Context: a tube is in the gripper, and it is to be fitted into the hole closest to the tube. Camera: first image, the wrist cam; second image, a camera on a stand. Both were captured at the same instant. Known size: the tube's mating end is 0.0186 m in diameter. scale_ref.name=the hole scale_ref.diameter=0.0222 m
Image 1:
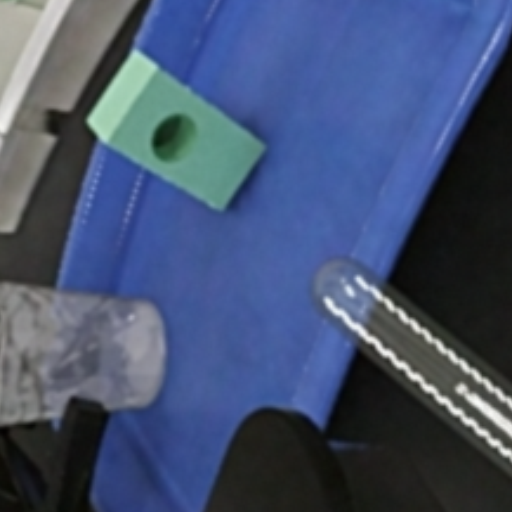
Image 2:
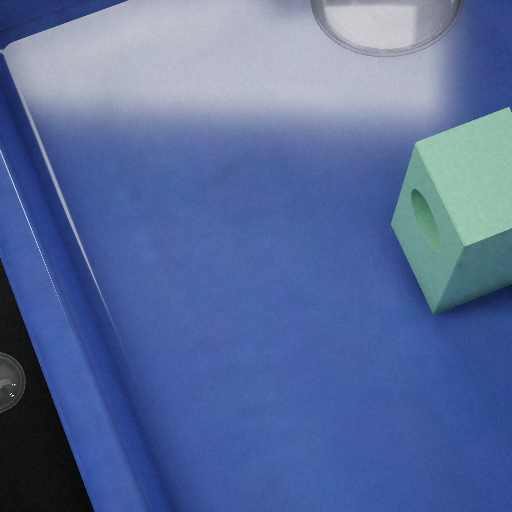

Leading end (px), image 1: (321, 271)
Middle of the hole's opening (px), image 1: (174, 138)
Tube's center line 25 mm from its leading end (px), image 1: (382, 323)
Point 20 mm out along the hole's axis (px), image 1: (190, 153)
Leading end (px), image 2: (21, 370)
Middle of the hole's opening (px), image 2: (425, 220)
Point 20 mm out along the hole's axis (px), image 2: (370, 241)
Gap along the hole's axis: 139.4 mm
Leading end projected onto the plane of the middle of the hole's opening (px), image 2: (432, 211)
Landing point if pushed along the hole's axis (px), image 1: (156, 122)

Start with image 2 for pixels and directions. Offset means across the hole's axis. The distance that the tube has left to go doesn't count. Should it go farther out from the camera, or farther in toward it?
Farther out from the camera, 12.2 mm.

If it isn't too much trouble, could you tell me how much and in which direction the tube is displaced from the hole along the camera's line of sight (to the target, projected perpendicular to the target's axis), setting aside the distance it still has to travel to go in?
12.2 mm toward the camera

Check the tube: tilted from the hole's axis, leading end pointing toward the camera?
Yes

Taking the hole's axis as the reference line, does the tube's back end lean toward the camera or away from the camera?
Away

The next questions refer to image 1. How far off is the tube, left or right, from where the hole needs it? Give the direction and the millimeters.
3.8 mm left
